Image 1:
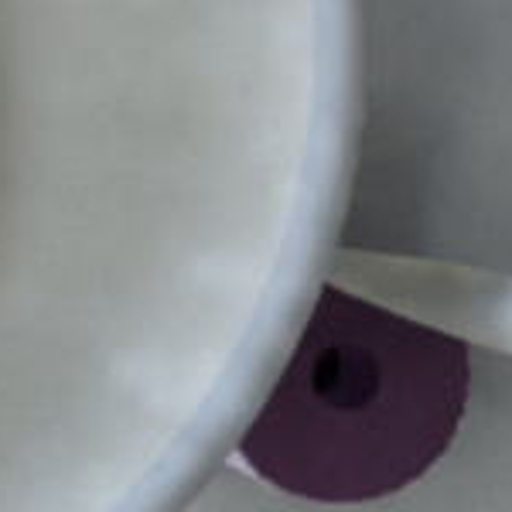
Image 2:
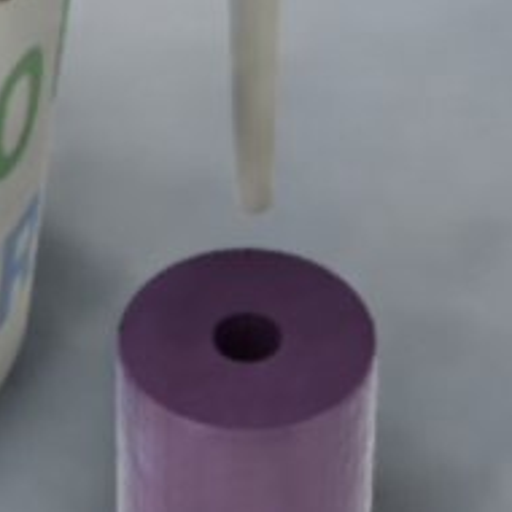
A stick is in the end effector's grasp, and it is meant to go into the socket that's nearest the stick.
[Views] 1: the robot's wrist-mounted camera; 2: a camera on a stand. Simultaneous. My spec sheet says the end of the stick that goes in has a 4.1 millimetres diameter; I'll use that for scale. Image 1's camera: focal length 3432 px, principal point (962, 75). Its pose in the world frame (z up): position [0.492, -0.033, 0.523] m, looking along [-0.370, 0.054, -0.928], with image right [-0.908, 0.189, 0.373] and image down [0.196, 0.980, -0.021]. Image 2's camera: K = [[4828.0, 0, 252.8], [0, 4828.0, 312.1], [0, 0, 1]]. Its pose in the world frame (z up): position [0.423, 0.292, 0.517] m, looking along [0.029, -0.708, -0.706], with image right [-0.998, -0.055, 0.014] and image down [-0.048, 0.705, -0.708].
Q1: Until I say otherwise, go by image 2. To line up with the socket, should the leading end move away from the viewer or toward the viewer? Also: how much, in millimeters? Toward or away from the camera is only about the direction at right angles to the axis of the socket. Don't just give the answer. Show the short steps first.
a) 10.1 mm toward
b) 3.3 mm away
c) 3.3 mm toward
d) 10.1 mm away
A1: Image 2: leading end at (253, 204), socket at (247, 337)
Image 1: leading end at (337, 267), socket at (346, 376)
Let g be the gap along the axis, d the offset away from image 2's camera, and s the offset to the right in image 2
s ≈ 0.4 mm
In image 2 it looks 11.6 mm out along the axis: 0.7 g + 0.71 d = 11.6
In image 1 it looks -8.8 mm across the axis (down is positive): -0.85 d - 0.52 s = -8.8
Solving: g = 6.3 mm, d = 10.1 mm
=> a
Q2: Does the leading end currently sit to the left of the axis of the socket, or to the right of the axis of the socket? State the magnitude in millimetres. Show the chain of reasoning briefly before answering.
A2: Leading end at (253, 204), socket at (247, 337)
Gap along the axis ≈ 6.3 mm
Pushed straight in, it lands at (253, 256)
Its miss has a component of 4.2 px to the right
Scale that way ≈ 11.48 px/mm
Offset = 4.2 / 11.48 = 0.4 mm
=> Right, 0.4 mm
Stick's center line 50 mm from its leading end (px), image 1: (473, 304)
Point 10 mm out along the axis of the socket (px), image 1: (370, 384)
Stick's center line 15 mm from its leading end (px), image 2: (254, 78)
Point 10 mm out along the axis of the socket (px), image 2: (248, 254)
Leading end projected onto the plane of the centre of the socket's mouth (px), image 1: (323, 265)
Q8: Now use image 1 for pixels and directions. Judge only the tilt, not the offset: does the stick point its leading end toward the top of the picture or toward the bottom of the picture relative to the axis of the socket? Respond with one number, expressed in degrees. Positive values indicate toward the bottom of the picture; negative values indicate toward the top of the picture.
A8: -1
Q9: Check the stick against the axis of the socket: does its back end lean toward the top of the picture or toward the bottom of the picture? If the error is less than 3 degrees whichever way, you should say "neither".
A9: neither
